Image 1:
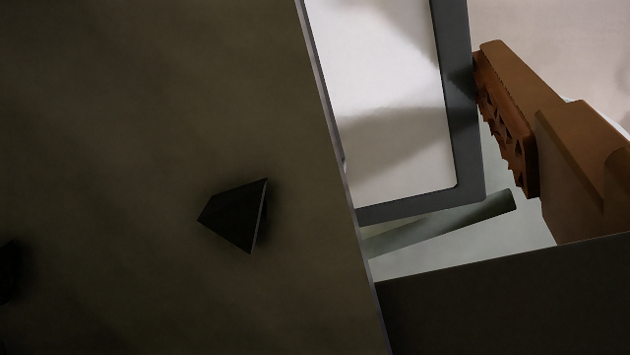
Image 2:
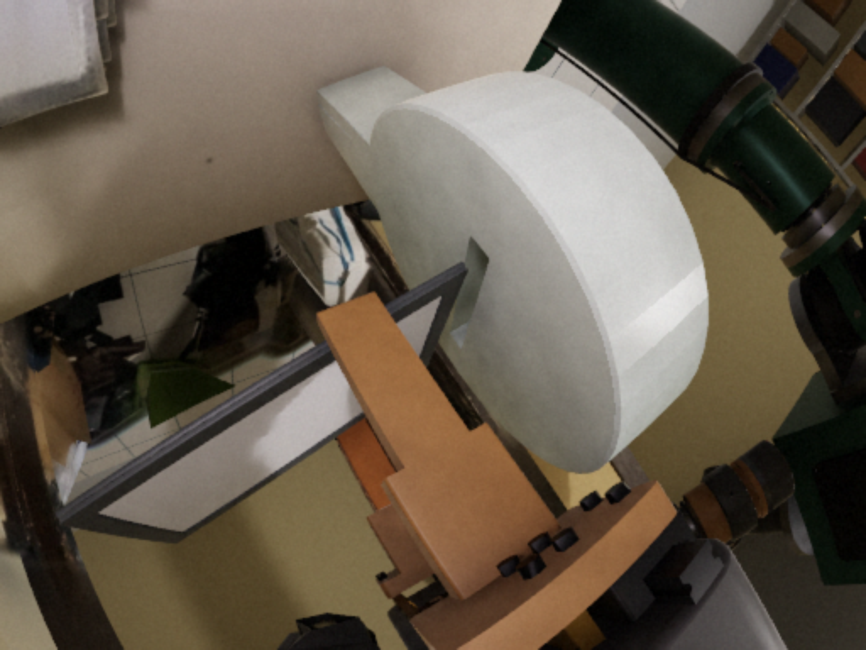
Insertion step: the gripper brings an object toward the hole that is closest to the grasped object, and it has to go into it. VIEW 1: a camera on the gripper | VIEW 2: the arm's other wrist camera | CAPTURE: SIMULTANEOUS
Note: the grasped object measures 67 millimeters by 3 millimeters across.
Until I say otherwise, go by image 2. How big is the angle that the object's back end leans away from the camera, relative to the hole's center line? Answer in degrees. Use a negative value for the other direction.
-16

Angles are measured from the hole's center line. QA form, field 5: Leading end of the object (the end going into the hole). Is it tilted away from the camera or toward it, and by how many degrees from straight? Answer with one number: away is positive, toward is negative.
16°

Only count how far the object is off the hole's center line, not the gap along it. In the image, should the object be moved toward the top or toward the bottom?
Top

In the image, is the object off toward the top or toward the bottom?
Bottom

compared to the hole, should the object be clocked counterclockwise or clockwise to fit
clockwise

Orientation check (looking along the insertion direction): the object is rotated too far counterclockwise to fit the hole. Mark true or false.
True

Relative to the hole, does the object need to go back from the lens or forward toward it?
Forward toward the lens, 1.5 mm.

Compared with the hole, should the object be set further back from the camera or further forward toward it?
Further forward
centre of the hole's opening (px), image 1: [382, 243]
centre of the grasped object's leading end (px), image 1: [355, 224]
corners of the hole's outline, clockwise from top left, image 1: [275, 270], [509, 187], [517, 209], [271, 292]
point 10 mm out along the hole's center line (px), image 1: [365, 219]
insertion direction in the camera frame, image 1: [0.51, 0.69, 0.51]
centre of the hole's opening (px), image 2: [464, 305]
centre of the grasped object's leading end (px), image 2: [438, 330]
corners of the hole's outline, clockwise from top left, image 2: [470, 234], [489, 259], [461, 349], [450, 333]
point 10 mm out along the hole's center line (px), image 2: [439, 320]
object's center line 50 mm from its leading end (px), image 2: [307, 416]
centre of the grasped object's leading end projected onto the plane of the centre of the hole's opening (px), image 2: [467, 313]
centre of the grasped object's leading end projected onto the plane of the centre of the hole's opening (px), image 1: [375, 251]
